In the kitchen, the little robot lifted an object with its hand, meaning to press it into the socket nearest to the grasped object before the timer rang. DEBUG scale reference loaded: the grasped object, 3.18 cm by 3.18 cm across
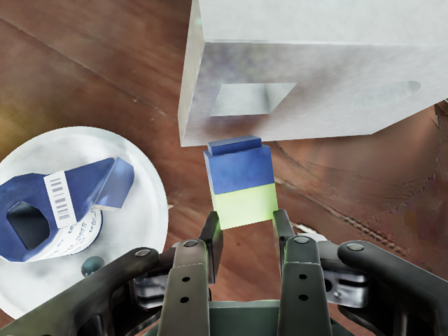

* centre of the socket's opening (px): (249, 101)
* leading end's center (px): (232, 140)
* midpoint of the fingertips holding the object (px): (248, 227)
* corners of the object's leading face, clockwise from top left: (206, 142), (250, 134), (262, 137), (211, 147)
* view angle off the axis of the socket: 66.5°
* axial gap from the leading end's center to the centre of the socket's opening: 12 mm
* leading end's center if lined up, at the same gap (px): (253, 124)
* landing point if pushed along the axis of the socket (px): (229, 119)

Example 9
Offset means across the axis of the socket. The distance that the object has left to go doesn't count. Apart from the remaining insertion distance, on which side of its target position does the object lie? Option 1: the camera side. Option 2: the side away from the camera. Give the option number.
2

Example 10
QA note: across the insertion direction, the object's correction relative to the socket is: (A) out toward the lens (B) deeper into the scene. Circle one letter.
A

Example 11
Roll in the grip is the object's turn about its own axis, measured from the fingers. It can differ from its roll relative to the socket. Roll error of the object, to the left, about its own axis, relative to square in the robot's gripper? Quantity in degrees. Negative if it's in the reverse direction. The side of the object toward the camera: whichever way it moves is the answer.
-13.7

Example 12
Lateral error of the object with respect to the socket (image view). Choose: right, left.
Left

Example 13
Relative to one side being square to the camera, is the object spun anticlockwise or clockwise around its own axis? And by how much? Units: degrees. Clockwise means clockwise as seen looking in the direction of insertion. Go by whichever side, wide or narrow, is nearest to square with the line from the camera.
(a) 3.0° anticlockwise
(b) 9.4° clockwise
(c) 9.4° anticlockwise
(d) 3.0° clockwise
b

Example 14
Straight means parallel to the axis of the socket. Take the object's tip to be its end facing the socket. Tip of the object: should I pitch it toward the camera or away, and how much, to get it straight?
Away, 22.6°

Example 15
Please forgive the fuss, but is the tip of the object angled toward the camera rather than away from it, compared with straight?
Yes

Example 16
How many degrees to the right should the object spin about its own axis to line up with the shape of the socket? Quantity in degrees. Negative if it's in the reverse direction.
6.7

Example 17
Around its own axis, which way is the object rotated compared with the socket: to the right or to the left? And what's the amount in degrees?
left, 6.7°
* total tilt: 22.6°
